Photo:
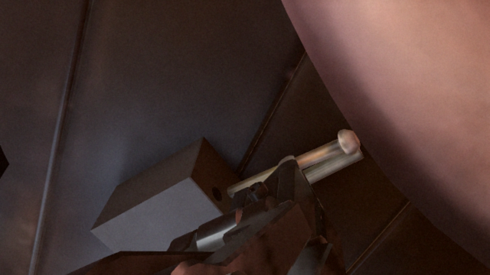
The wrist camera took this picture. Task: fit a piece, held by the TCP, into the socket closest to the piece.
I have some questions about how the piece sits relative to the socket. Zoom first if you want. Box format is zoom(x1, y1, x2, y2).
zoom(180, 140, 280, 240)
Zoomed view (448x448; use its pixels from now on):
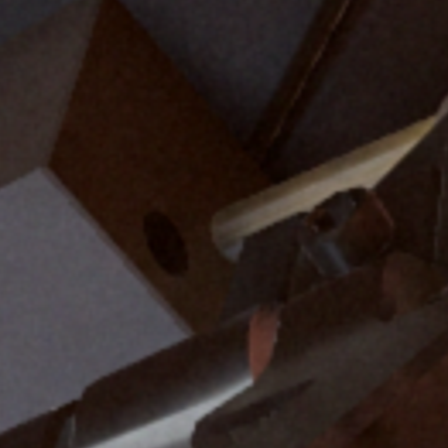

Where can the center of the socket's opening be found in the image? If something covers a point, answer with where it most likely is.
[166, 243]

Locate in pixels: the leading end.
[225, 238]

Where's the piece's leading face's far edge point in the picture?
[238, 231]

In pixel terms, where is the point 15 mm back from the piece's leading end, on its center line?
[364, 178]

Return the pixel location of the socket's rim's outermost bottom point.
[182, 277]

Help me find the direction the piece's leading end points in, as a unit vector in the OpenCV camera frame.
[-0.81, 0.40, 0.42]

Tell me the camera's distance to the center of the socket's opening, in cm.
15.1 cm

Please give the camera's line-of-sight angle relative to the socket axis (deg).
63 degrees

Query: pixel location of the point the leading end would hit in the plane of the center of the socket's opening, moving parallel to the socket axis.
[213, 244]

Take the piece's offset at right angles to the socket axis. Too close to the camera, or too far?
Too far.

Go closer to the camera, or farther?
Closer.

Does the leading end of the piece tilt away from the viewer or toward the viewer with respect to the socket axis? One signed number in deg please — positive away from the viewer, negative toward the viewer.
5

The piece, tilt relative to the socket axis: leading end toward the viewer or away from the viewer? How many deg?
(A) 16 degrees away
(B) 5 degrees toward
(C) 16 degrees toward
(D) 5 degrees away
D

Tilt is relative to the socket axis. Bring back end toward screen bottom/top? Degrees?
Toward screen top, 3°

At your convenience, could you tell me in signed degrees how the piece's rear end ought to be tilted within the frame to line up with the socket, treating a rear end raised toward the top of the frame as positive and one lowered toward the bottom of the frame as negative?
+3°

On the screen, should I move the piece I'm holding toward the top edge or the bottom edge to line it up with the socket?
top

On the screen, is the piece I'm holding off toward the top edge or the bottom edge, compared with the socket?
bottom
